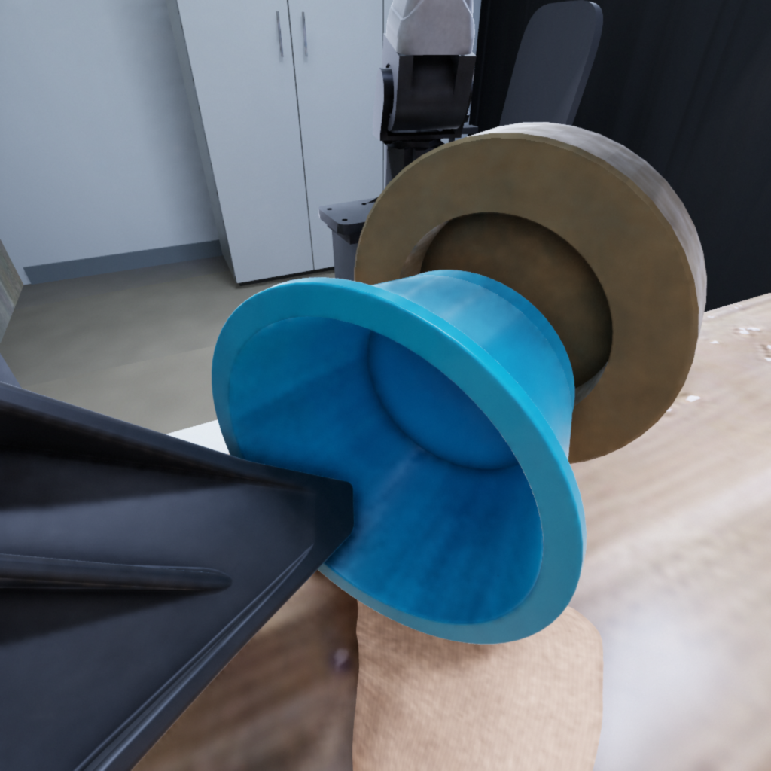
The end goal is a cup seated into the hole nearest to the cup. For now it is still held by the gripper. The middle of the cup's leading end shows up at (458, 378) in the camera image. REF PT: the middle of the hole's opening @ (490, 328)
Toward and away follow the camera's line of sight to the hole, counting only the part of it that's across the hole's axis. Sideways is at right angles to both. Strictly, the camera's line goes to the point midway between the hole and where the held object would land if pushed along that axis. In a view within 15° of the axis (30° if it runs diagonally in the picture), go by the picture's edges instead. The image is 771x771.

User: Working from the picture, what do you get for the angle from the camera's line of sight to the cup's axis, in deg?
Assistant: 38

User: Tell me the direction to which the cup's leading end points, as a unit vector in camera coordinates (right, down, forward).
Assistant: [0.53, -0.47, 0.70]

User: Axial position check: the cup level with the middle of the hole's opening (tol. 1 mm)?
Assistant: No

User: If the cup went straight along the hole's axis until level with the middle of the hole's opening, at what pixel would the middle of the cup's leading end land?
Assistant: (492, 341)

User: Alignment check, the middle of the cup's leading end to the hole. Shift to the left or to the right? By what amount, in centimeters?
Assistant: 0.29 cm left

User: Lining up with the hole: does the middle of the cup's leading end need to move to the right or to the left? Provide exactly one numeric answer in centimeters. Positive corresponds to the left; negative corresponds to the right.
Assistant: 0.29

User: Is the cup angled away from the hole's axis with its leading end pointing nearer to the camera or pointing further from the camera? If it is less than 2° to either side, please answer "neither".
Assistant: Further

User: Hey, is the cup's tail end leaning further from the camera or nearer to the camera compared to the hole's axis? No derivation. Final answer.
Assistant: Nearer

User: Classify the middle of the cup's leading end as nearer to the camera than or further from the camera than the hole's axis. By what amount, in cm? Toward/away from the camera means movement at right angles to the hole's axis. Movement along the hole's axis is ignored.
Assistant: 0.25 cm further

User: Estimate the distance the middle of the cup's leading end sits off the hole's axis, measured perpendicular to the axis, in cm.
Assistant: 0.39

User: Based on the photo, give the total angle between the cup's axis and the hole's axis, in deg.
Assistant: 3
